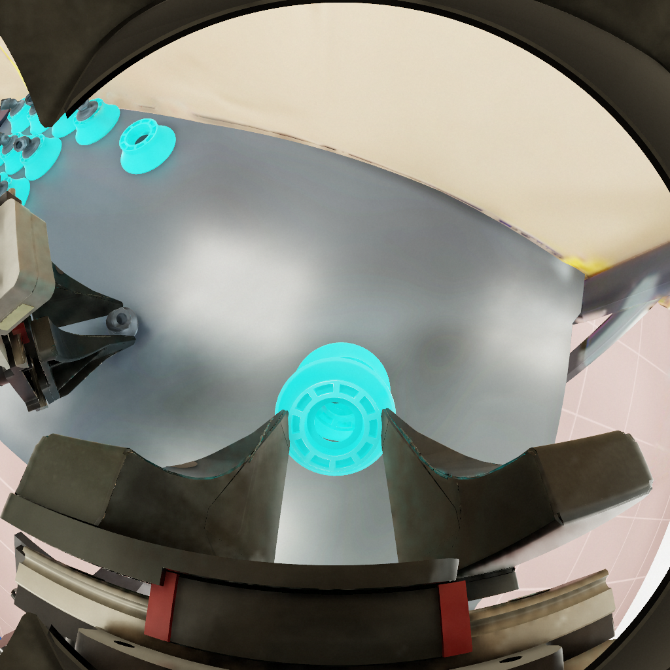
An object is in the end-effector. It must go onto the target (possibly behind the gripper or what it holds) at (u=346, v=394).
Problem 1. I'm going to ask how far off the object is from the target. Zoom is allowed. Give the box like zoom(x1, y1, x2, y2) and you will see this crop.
zoom(250, 270, 470, 490)
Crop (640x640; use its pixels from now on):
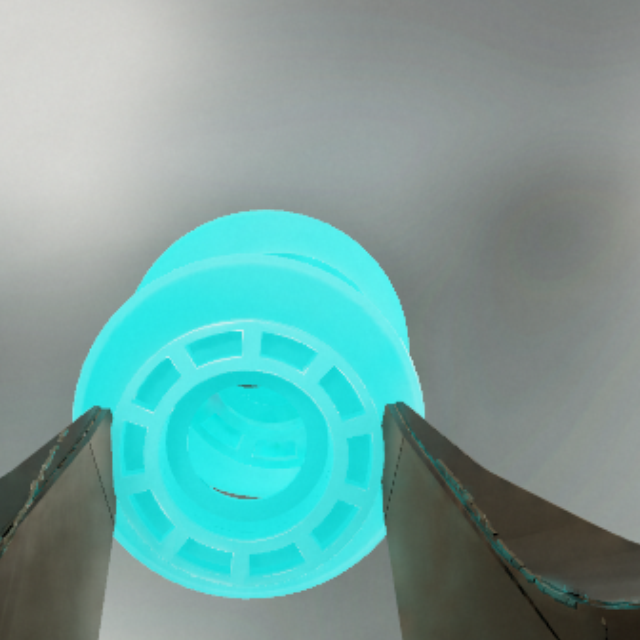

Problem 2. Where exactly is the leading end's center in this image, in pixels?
(248, 429)

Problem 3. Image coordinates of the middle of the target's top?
(279, 362)

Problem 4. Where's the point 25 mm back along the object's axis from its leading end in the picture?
(245, 456)

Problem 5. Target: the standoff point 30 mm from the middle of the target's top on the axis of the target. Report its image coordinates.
(300, 373)

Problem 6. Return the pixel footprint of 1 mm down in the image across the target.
5.2

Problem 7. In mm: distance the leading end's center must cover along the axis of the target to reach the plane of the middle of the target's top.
Can't tell exactly from nearly end-on: about 0 to 18 mm. A look from the side would help.

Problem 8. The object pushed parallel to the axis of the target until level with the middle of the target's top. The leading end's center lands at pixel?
(242, 420)

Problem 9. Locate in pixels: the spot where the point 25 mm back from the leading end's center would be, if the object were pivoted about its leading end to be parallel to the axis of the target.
(261, 451)

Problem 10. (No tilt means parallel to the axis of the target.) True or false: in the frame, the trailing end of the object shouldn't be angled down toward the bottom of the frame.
True

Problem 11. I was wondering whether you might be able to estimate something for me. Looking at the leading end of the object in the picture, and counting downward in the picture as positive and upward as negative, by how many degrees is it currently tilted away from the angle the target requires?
-2°

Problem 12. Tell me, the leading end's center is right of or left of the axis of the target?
left

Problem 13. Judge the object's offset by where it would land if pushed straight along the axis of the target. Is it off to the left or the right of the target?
left

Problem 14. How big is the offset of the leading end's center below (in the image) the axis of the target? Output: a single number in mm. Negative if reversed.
11.2

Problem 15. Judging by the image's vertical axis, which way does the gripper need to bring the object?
Up
